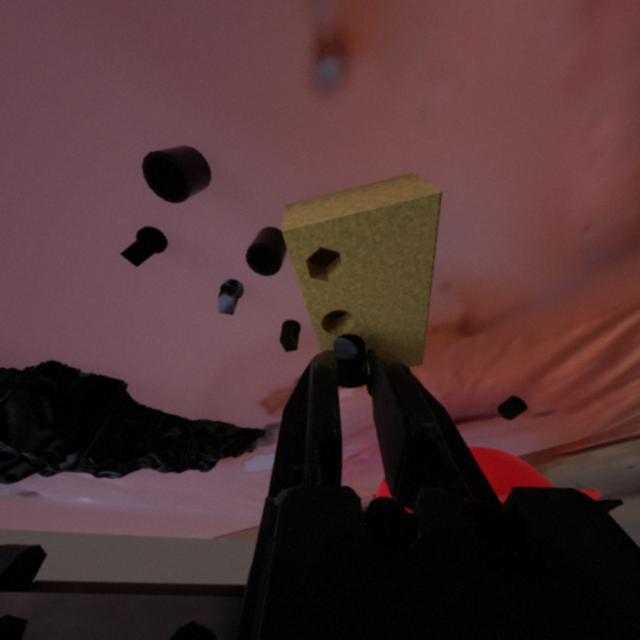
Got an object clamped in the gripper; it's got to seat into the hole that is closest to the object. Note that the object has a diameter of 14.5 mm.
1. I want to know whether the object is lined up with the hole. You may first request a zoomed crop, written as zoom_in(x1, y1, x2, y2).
zoom_in(300, 280, 400, 380)
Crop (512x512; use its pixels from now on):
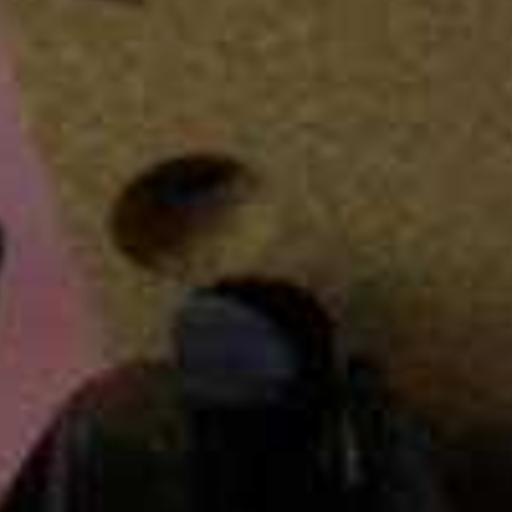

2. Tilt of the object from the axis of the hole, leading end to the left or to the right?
right

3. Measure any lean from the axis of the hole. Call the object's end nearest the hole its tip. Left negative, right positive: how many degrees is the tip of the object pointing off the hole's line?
6°

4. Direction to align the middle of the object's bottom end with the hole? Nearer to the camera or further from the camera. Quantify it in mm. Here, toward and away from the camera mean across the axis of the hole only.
5.6 mm nearer

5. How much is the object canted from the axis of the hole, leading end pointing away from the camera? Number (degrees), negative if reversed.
-8

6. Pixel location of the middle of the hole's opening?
(194, 219)

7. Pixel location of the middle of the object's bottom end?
(248, 306)

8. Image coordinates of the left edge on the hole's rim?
(110, 235)

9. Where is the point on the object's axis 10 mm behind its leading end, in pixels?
(253, 404)

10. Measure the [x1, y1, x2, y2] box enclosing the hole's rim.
[108, 153, 279, 280]

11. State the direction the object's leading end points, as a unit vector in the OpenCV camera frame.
[0.03, -0.78, 0.63]

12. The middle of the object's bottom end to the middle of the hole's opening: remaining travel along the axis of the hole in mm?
6.4 mm

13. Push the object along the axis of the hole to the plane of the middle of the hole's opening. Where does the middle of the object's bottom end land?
(238, 256)

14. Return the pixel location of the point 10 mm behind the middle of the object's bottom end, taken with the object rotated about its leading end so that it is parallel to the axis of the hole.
(265, 393)

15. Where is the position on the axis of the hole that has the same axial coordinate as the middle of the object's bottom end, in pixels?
(202, 269)
